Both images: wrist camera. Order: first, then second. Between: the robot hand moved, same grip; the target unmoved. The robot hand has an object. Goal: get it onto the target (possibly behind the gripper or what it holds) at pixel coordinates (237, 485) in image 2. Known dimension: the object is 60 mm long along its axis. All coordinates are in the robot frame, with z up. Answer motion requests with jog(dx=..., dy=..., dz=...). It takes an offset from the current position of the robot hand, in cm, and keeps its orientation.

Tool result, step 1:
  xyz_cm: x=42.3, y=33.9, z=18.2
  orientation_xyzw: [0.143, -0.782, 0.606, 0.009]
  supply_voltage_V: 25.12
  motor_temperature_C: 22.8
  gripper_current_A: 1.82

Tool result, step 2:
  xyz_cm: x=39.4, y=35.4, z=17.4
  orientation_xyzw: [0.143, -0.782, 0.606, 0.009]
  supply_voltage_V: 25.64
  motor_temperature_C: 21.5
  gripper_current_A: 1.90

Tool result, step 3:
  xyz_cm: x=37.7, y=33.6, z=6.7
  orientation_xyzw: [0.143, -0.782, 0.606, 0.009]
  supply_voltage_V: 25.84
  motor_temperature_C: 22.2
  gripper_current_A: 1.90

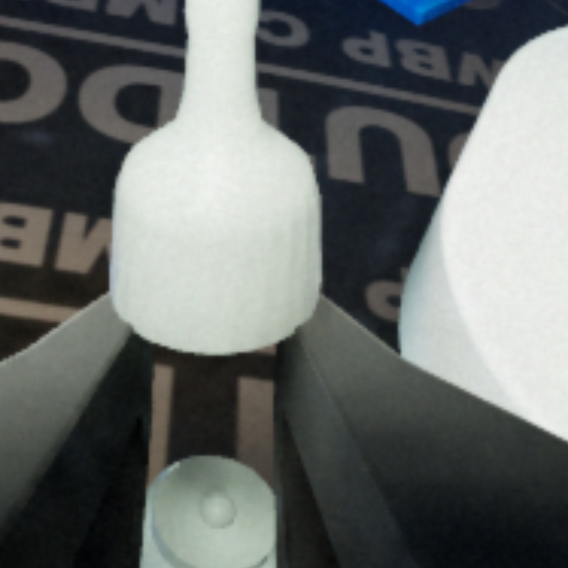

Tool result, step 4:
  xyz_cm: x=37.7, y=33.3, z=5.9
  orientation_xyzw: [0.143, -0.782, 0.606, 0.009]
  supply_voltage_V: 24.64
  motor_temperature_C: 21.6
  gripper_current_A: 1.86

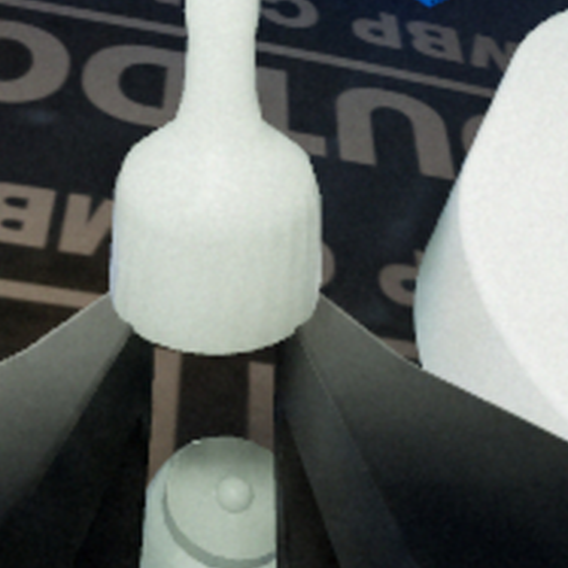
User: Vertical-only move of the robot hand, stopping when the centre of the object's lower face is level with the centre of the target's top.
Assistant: jog(dx=0.0, dy=0.0, dz=-2.4)

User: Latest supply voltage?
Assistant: 24.64 V

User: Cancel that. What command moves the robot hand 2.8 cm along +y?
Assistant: jog(dx=0.0, dy=2.8, dz=0.0)

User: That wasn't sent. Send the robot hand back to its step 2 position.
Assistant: jog(dx=1.7, dy=2.1, dz=11.5)
